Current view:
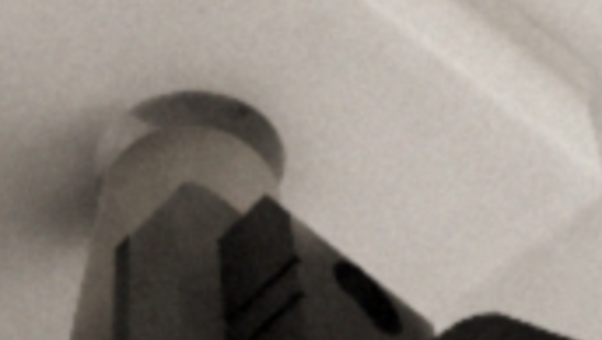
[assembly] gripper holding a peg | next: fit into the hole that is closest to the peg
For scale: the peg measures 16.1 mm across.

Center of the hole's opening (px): (190, 163)
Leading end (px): (190, 205)
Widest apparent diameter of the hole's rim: 186 px
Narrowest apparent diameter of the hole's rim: 137 px
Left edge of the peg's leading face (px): (99, 204)
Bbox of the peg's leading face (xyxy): [100, 123, 281, 285]
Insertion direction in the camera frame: [-0.04, -0.58, 0.81]
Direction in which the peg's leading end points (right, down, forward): [0.02, -0.34, 0.94]
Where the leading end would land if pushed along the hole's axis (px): (190, 166)
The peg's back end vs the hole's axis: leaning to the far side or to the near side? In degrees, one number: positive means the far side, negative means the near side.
-16
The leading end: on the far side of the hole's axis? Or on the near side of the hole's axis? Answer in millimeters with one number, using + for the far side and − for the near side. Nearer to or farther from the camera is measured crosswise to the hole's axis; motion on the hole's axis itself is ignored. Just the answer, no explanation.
0
